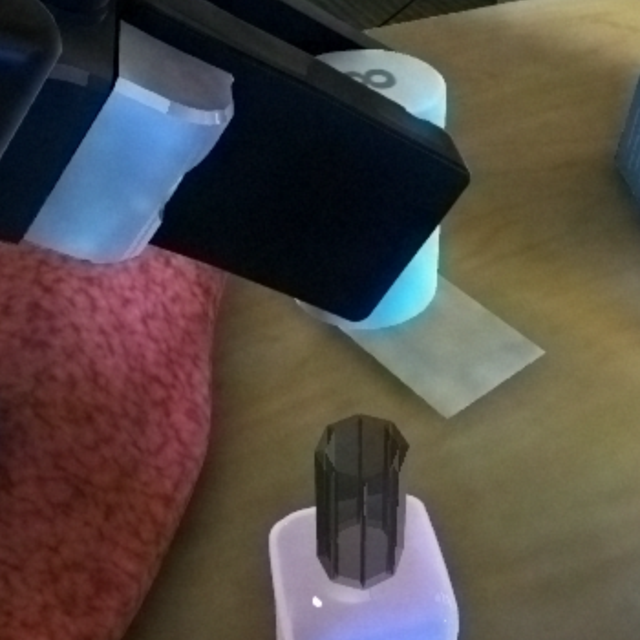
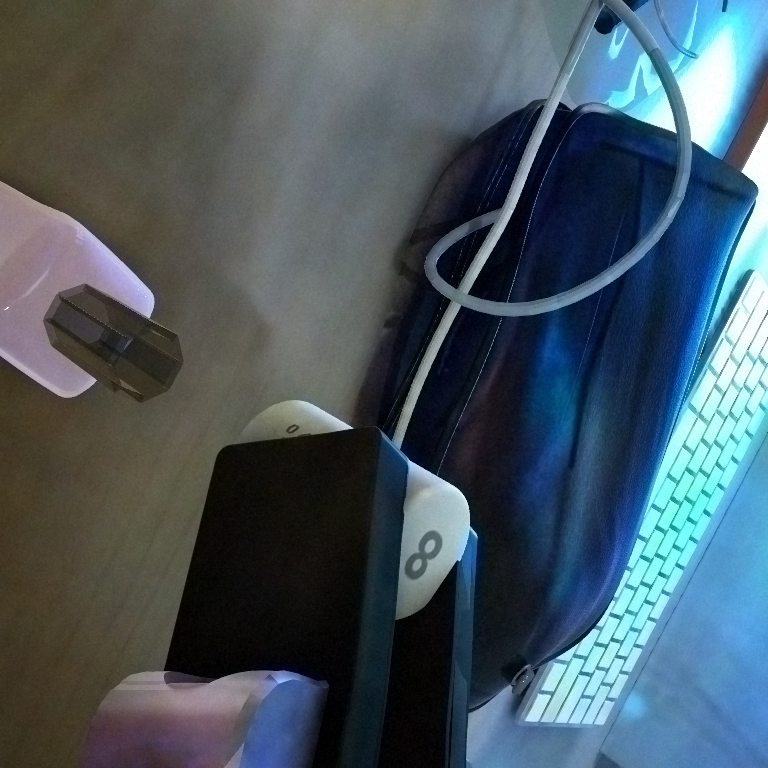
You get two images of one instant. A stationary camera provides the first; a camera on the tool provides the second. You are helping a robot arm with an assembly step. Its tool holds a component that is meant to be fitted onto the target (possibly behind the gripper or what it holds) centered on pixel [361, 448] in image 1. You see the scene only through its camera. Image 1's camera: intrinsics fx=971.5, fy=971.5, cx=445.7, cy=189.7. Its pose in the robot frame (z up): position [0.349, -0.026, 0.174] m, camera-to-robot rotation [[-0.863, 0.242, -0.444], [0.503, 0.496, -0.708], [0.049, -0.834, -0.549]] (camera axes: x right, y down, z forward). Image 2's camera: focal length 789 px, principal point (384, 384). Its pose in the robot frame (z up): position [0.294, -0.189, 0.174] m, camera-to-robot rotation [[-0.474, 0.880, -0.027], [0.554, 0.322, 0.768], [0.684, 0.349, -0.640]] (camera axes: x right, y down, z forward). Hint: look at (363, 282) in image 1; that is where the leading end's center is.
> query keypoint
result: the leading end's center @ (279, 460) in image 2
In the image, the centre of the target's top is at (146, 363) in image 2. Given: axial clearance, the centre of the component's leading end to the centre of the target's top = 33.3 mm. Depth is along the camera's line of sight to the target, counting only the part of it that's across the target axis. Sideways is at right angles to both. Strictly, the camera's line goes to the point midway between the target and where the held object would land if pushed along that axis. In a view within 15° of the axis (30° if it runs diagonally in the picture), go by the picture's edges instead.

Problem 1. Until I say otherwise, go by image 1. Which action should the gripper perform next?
Move the component 3.3 mm away from the viewer. Then guide it straight on.
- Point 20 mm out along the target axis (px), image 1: (362, 344)
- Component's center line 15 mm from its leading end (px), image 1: (365, 178)
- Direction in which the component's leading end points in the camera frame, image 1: [-0.06, 0.84, 0.54]
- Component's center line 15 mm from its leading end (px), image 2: (351, 508)
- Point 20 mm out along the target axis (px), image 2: (214, 409)
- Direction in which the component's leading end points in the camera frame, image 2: [-0.69, -0.33, 0.65]
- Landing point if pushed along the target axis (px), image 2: (157, 377)
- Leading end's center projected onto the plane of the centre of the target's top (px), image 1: (363, 466)
